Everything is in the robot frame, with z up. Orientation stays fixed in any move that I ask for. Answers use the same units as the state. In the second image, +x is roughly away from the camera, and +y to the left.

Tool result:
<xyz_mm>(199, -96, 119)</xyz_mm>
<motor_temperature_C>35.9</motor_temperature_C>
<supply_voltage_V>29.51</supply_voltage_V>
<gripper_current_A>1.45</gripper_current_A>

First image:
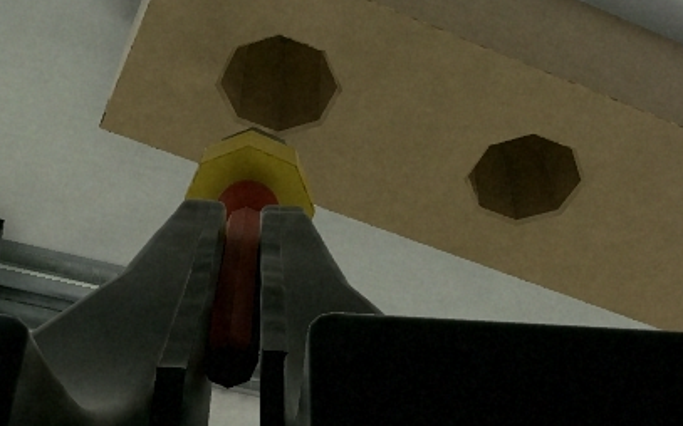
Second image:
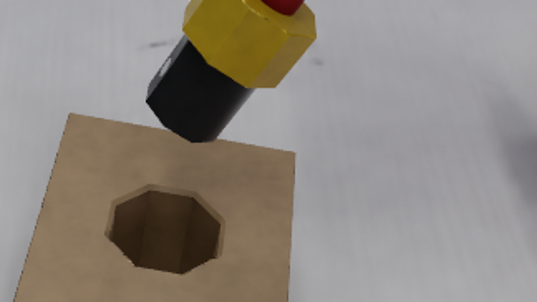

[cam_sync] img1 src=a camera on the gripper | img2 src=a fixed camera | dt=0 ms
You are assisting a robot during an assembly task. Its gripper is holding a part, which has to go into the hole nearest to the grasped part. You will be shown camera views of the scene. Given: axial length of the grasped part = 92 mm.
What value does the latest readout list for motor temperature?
35.9 C
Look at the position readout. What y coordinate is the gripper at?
-96 mm
